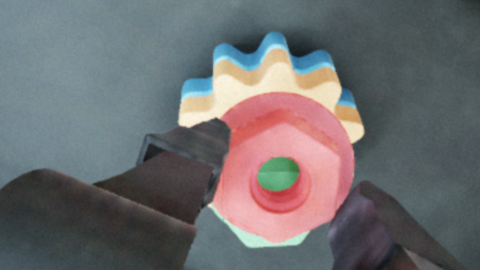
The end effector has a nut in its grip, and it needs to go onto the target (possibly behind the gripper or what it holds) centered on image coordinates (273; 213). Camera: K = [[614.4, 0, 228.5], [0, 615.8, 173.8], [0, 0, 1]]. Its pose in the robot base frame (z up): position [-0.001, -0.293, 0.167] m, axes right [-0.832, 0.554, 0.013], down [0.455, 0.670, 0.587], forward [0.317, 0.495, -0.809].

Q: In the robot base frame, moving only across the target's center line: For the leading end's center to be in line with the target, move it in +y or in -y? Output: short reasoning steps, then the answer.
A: Move right ≈ -2.3 mm, along [-0.90, 0.43, 0.00]
Move away from the camera ≈ 18.4 mm, along [0.43, 0.90, 0.00]
y: -2.3 × 0.43 + 18.4 × 0.9 = 15.6 mm
Final answer: +y
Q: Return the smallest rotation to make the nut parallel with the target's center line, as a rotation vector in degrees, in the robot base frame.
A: [-14, 7, 0]
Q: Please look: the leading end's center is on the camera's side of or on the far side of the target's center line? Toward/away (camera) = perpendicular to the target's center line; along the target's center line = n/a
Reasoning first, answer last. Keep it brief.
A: Leading end at [277, 165], target at [273, 213]
Gap along the axis ≈ 5.7 mm
Pushed straight on, it lands at [275, 151]
Its miss has a component of 60.5 px towards the camera
Scale that way ≈ 3.28 px/mm
Offset = 60.5 / 3.28 = 18.4 mm
Final answer: camera's side
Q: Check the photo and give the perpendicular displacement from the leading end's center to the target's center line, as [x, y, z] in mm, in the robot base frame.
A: [10.1, 15.6, 0.0]
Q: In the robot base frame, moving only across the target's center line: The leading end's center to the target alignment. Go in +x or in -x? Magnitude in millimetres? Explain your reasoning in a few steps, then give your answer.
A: Move right ≈ -2.3 mm, along [-0.90, 0.43, 0.00]
Move away from the camera ≈ 18.4 mm, along [0.43, 0.90, 0.00]
x: -2.3 × -0.9 + 18.4 × 0.43 = 10.0 mm
Final answer: +x, 10.0 mm
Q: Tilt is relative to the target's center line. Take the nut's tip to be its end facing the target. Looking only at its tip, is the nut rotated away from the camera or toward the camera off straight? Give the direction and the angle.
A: Away from the camera, 16°
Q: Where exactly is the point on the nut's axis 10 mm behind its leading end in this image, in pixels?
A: [279, 181]
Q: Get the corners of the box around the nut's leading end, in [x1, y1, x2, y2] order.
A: [201, 91, 352, 234]
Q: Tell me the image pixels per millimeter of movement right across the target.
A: 4.0
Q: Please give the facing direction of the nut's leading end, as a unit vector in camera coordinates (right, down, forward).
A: [0.02, -0.34, 0.94]
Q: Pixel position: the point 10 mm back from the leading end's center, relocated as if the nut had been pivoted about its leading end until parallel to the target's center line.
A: [280, 192]
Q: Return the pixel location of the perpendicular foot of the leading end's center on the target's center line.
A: [274, 227]
